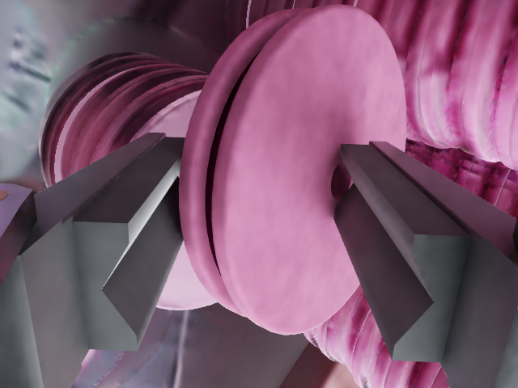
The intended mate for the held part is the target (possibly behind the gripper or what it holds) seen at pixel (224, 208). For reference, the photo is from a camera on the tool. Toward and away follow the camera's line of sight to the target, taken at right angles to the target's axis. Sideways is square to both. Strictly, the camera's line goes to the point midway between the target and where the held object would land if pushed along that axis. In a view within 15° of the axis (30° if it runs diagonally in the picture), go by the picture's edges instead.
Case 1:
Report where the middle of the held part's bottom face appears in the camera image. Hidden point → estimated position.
[295, 170]

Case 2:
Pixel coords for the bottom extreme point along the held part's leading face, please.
[240, 313]

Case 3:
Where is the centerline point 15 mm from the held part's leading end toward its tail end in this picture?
[339, 179]

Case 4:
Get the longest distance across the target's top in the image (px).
244 px

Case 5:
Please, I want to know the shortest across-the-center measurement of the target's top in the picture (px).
180 px

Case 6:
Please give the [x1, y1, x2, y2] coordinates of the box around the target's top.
[105, 88, 309, 311]

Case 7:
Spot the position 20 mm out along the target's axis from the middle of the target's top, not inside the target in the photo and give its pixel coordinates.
[258, 232]

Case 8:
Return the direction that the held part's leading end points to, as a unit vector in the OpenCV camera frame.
[-0.75, -0.20, 0.62]

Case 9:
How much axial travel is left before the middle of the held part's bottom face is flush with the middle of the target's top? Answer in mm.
30.4 mm

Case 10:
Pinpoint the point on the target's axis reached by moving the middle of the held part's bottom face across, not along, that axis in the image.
[278, 246]

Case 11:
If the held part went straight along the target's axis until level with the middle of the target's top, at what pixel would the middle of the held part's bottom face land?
[235, 141]

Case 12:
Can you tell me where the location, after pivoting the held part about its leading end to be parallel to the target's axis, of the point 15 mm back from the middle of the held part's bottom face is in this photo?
[332, 189]

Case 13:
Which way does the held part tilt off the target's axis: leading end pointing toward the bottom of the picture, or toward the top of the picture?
Down

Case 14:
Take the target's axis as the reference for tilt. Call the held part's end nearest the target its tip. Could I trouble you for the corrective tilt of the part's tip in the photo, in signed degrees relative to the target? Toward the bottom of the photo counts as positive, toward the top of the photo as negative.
-12°

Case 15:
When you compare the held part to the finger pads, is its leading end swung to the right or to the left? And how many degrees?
Left, 49 deg

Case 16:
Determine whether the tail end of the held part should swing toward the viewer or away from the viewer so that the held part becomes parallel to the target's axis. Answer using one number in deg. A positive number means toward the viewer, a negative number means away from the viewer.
4

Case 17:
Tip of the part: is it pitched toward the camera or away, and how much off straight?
Toward, 4°

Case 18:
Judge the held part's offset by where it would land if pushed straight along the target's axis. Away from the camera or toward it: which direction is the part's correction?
Away from the camera.

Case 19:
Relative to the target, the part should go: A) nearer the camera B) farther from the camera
B
